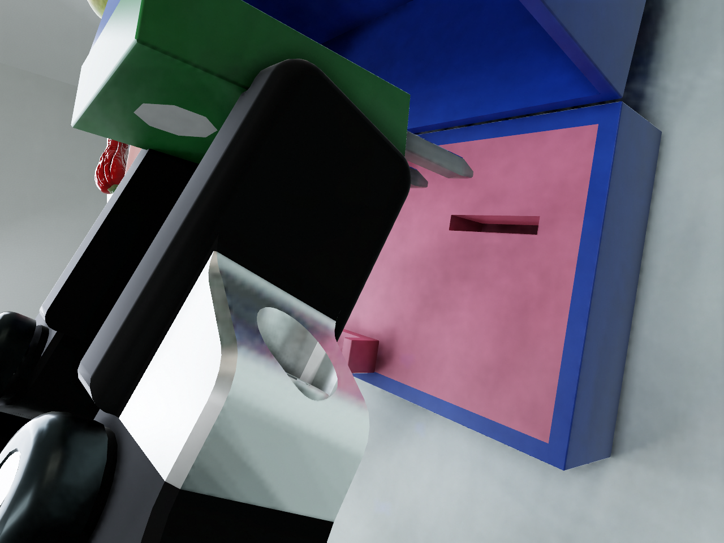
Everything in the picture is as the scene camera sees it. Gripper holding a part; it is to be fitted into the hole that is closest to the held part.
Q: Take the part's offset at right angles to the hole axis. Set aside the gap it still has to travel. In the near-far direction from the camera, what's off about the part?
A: It's too near the camera.
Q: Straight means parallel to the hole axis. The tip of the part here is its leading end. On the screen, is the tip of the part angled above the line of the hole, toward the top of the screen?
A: No
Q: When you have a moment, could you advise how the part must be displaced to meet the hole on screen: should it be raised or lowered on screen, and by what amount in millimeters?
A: Lowered, 4 mm
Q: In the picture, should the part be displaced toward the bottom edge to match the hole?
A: Yes
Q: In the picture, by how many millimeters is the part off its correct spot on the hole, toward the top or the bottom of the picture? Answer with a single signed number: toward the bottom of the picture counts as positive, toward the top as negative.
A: -4 mm
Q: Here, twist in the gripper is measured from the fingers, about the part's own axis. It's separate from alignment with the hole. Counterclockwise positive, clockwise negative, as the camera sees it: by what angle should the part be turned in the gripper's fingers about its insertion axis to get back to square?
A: -9°
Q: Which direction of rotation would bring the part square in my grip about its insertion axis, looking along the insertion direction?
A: Clockwise
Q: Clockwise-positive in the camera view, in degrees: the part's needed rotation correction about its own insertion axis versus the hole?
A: 8°
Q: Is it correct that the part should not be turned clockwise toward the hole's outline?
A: No
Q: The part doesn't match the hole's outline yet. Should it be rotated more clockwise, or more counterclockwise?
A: It should be rotated more clockwise.
